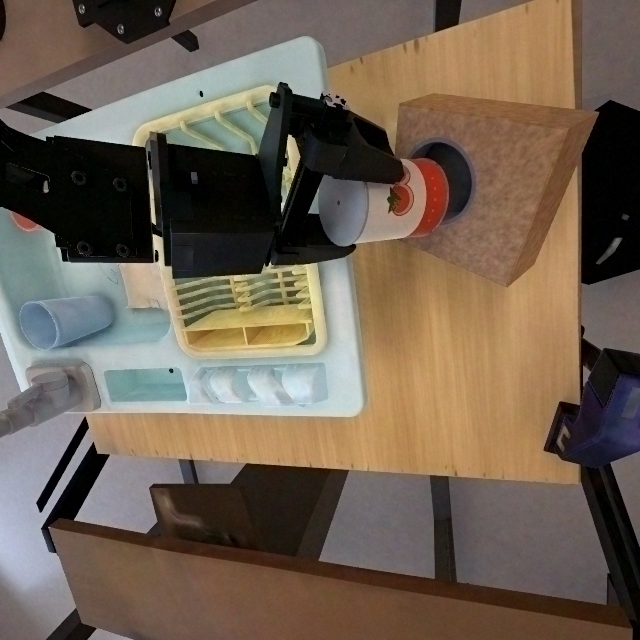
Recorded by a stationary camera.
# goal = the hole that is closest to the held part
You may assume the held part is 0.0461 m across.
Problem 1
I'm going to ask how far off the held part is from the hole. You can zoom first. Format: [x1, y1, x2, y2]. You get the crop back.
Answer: [330, 80, 520, 270]
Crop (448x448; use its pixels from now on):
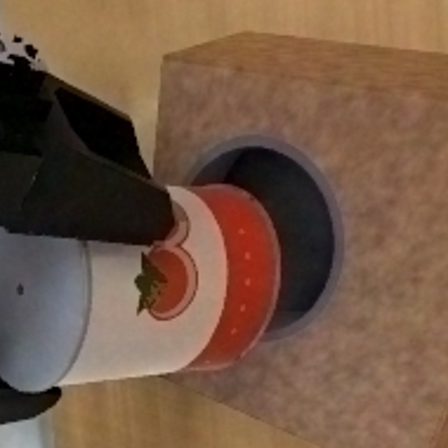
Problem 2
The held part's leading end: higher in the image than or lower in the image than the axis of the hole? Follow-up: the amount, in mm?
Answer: Lower, 3.5 mm
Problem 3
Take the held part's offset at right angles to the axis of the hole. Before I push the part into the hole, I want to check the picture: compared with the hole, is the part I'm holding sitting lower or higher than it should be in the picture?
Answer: lower
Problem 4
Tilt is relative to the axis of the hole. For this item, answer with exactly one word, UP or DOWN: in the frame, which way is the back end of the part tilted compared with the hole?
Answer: UP
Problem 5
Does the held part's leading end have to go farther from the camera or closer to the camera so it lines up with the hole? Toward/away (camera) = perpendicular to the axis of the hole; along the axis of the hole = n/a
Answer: Closer
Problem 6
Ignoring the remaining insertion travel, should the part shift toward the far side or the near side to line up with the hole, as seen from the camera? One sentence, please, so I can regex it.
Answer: It should shift toward the near side.
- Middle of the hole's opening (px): (249, 244)
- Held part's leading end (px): (208, 280)
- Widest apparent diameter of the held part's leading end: 188 px
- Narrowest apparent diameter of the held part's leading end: 131 px
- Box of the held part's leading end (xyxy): [148, 184, 281, 370]
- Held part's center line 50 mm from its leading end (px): (54, 288)
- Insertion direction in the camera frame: [0.75, -0.48, 0.45]
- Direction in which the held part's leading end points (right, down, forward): [0.86, -0.20, 0.47]
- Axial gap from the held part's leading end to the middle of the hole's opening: 13.7 mm
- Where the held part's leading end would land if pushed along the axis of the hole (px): (240, 264)
